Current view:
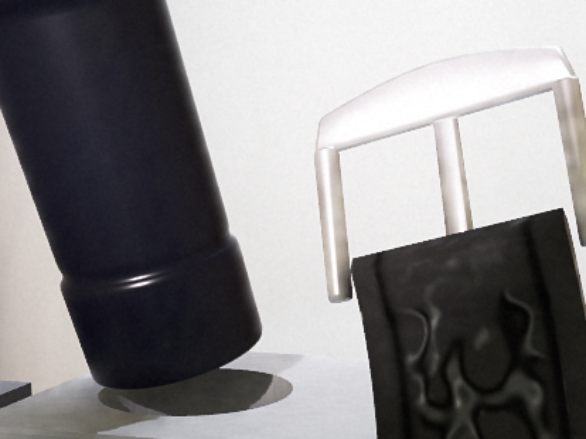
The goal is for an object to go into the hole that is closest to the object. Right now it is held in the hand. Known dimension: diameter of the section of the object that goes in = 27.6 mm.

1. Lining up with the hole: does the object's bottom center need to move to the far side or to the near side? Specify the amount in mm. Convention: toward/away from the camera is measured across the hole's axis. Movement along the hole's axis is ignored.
near side, 6.3 mm
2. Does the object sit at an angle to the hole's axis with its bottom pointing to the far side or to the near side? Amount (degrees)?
far side, 7 degrees
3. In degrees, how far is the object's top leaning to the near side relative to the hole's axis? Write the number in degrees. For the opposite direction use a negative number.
+7
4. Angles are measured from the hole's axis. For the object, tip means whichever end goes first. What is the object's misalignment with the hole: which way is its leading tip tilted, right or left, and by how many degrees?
Right, 14 degrees
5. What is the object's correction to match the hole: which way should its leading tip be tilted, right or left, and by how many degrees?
Left, 14 degrees
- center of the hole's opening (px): x=198, y=389
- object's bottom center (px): x=180, y=352
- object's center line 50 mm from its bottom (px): x=78, y=35
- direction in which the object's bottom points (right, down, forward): [0.18, 0.91, 0.37]
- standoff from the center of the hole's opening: 4.7 mm
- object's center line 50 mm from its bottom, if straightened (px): x=169, y=32
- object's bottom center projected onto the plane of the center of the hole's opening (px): x=181, y=380
